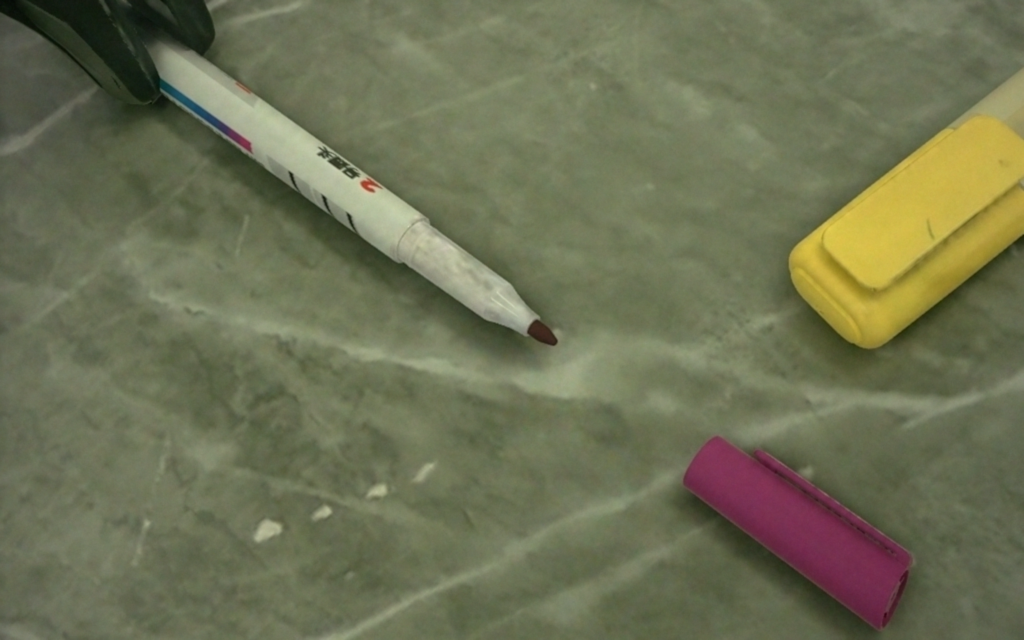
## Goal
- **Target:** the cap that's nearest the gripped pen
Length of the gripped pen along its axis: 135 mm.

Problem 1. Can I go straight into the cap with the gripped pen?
No. Move the gripped pen 2 mm toward the bottom of the picture. Then push it straight in.
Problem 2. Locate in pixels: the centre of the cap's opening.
[701, 460]
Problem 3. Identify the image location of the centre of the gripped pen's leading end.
[556, 343]
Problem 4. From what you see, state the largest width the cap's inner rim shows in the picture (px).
53 px
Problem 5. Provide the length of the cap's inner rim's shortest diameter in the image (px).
13 px
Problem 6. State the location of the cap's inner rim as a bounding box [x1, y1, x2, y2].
[684, 438, 717, 482]
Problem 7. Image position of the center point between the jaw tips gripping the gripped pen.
[184, 70]
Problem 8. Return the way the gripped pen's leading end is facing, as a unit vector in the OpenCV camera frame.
[0.76, 0.54, -0.37]
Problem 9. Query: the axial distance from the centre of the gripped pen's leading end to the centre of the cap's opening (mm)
34 mm
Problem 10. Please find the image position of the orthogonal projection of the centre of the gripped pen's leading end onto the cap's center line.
[552, 354]
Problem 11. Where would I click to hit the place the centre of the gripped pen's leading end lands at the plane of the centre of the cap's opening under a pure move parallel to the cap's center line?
[706, 450]
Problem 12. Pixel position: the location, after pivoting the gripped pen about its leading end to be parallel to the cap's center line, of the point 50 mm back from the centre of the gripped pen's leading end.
[353, 199]
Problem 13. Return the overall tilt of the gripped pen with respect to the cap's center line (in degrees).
0°
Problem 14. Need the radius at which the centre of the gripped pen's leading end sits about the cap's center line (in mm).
2 mm
